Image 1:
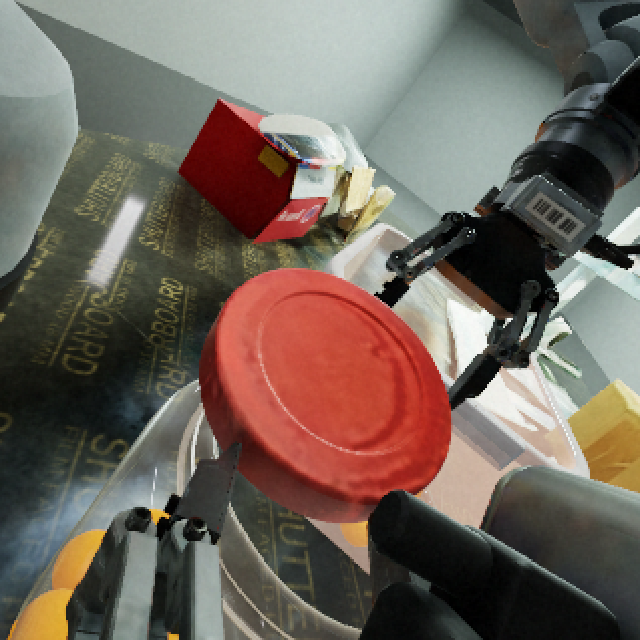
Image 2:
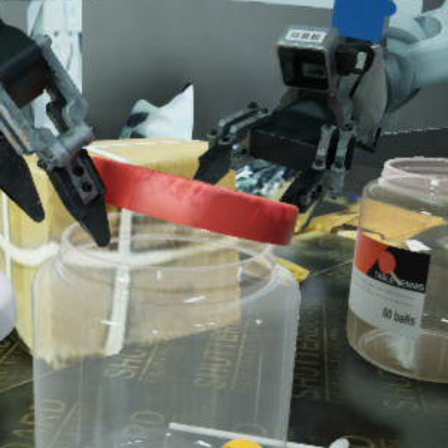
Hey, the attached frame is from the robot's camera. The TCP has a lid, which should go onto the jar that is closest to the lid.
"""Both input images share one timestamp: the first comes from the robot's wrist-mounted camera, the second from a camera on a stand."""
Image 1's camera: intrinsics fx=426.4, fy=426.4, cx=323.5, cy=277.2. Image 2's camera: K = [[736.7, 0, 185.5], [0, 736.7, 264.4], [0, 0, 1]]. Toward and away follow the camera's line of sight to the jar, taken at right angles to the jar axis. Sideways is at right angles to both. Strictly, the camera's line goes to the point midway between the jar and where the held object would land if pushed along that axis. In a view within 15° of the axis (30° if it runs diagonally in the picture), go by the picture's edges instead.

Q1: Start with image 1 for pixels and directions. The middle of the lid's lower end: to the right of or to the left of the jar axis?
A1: Left

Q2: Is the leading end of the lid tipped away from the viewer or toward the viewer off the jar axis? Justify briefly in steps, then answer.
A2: If it were straight, the lid would be seen about 59° from end-on
It's seen about 43° from end-on
Its rear end leans 59 - 43 = 16° toward the viewer, so its leading end points away from the viewer
So: Away

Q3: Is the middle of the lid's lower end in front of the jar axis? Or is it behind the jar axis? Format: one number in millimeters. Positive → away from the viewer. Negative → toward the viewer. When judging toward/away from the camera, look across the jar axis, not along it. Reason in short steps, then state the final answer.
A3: Image 1: leading end at (323, 386), jar at (337, 470)
Image 2: leading end at (186, 218), jar at (168, 236)
Let g be the gap along the axis, d the offset away from image 1's camera, and s the offset to the right in image 1
s ≈ -33.1 mm
In image 1 it looks 21.7 mm out along the axis: 0.8 g + 0.6 d + 0.05 s = 21.7
In image 2 it looks 11.3 mm out along the axis: 0.96 g - 0.16 d + 0.22 s = 11.3
Solving: g = 21.1 mm, d = 10.7 mm
So: 10.7

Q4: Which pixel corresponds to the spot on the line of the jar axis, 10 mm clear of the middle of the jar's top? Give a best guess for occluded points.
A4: (349, 458)

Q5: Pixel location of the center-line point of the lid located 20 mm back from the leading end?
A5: (342, 364)

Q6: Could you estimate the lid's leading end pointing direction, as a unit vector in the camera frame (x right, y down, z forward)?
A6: [-0.46, 0.67, 0.58]

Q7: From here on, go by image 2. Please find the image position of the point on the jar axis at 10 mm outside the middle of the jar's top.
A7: (168, 221)

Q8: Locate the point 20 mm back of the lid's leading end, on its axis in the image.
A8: (194, 185)

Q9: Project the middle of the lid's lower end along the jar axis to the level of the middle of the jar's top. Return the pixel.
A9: (185, 251)

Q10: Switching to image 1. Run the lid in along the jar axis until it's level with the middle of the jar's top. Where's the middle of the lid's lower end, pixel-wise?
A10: (300, 411)
